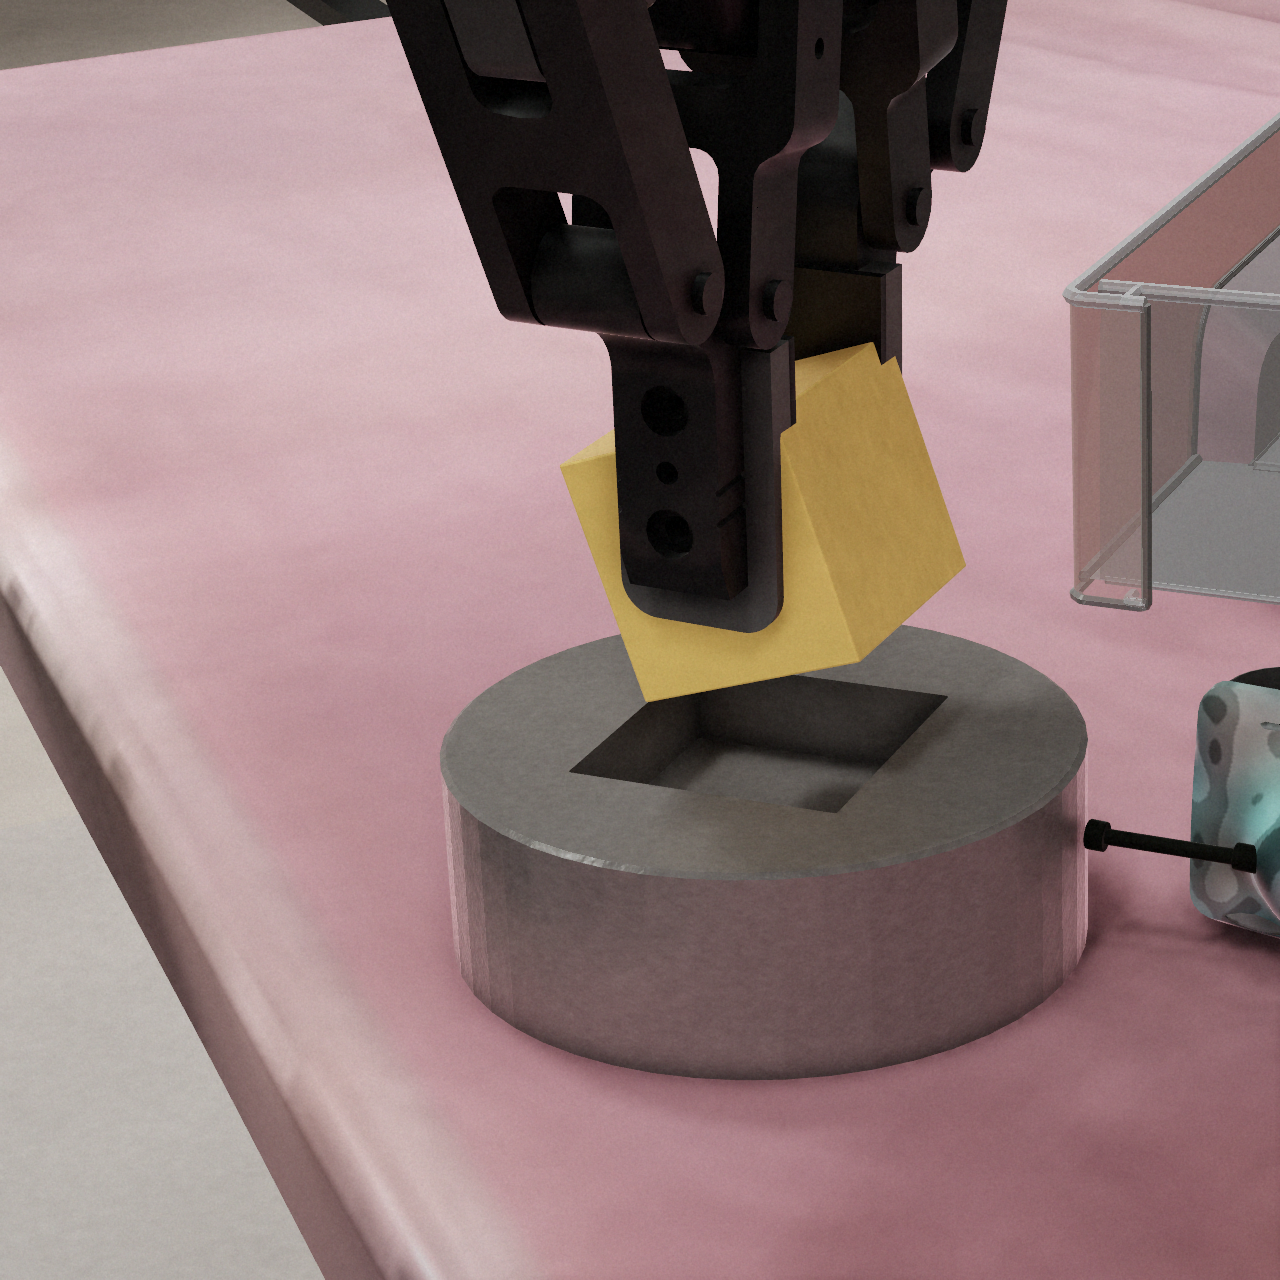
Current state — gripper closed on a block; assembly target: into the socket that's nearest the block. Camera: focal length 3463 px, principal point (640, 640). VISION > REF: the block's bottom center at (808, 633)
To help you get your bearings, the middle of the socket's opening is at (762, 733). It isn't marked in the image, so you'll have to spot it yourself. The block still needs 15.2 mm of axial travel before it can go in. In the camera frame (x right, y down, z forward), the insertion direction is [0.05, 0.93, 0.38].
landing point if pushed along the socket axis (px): (811, 740)
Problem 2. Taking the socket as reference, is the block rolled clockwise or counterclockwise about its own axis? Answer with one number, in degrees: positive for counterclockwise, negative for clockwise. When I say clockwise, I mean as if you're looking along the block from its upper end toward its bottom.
-2
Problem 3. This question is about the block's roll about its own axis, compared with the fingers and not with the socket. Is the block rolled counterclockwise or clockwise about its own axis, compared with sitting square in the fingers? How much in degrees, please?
0°
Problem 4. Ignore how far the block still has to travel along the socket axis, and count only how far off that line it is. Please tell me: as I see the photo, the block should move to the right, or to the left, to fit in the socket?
To the left
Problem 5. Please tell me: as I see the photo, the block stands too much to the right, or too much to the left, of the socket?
Too much to the right
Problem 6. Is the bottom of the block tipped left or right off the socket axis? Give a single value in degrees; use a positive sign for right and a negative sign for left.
17
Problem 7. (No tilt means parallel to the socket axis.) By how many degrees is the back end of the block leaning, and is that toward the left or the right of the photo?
17°, toward the left.
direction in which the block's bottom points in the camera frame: [0.33, 0.92, 0.22]
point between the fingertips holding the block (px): (764, 519)
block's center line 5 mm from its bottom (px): (795, 598)
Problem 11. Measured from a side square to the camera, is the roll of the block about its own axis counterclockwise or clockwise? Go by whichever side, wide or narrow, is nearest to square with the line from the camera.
clockwise
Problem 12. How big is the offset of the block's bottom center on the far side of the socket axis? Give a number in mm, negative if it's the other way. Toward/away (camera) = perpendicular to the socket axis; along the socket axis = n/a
-2.9
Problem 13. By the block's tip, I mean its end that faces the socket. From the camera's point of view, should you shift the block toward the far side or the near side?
The far side
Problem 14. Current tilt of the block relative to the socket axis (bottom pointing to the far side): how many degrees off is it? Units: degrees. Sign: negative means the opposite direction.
-8
